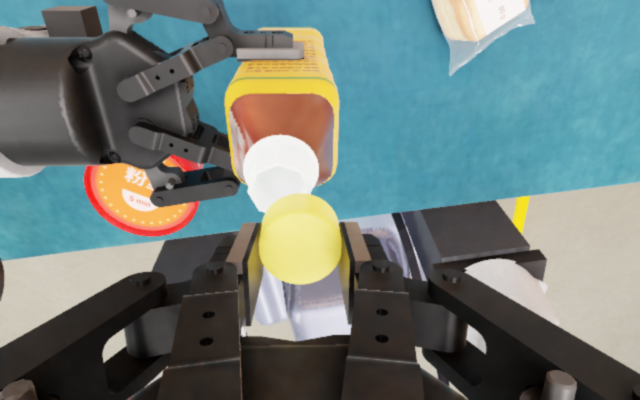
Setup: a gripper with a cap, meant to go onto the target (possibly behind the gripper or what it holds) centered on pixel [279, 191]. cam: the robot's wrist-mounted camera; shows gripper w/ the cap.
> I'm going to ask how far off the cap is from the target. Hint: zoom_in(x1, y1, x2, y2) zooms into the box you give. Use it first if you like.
zoom_in(170, 100, 370, 300)
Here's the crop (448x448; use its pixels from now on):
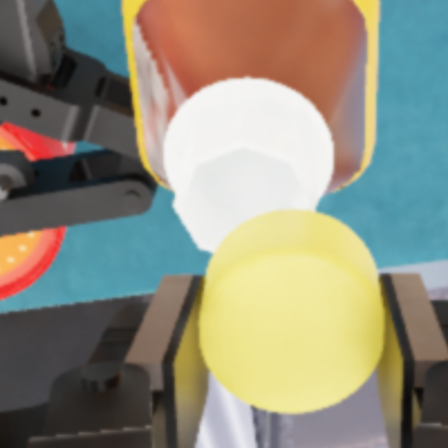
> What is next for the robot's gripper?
Tilt the cap's rear end 10.1° away from the camera, pivoting on its leading end. Shift the cap 9 mm left and 13 mm toward the camera. Then guide it straight on.
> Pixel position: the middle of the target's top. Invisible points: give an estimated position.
(245, 203)
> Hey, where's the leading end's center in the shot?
(292, 289)
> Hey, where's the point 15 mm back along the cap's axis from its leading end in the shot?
(292, 329)
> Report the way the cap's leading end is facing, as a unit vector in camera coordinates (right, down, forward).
[-0.05, -0.37, 0.93]
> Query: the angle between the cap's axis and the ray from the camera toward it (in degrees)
25.9°
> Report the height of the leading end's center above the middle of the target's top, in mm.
8 mm
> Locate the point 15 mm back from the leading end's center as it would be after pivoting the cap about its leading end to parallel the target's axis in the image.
(292, 343)
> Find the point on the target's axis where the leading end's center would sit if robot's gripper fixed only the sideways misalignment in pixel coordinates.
(244, 228)
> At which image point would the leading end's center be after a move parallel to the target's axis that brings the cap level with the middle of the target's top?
(291, 263)
